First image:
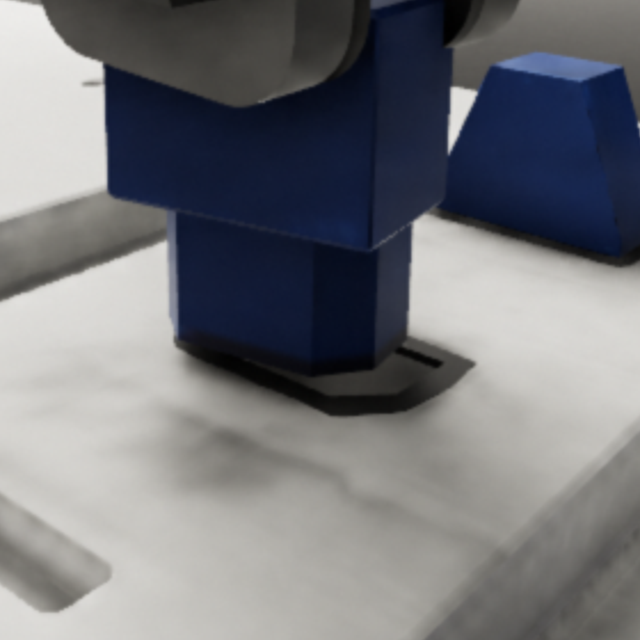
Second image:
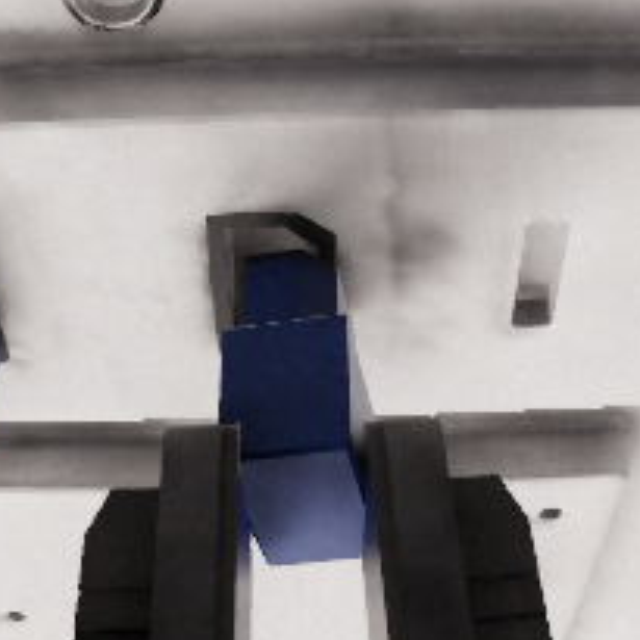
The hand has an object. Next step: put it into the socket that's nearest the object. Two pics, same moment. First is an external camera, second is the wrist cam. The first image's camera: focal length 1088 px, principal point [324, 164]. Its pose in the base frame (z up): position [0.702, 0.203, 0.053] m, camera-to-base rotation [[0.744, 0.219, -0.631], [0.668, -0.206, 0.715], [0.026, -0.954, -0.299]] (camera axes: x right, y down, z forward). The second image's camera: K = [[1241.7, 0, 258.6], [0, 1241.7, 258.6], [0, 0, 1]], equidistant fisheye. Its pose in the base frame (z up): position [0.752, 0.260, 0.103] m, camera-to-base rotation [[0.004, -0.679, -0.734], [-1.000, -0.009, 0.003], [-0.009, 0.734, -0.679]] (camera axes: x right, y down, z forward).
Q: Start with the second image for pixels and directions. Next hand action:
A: Shift the object 3.3 mm left and 0.6 mm closer to the camera. Then push it straight in.
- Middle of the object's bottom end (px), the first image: [275, 334]
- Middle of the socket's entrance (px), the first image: [309, 347]
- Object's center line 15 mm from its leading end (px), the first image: [277, 138]
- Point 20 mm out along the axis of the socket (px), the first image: [316, 92]
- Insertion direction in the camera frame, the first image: [-0.03, 0.95, 0.30]
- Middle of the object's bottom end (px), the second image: [304, 304]
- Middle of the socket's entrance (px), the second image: [273, 286]
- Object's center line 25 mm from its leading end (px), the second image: [306, 507]
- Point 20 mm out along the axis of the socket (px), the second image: [273, 440]
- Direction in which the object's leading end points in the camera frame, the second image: [0.02, -0.74, 0.67]
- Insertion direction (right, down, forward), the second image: [0.01, -0.73, 0.68]
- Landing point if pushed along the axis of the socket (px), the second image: [304, 289]
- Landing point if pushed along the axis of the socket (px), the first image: [274, 359]
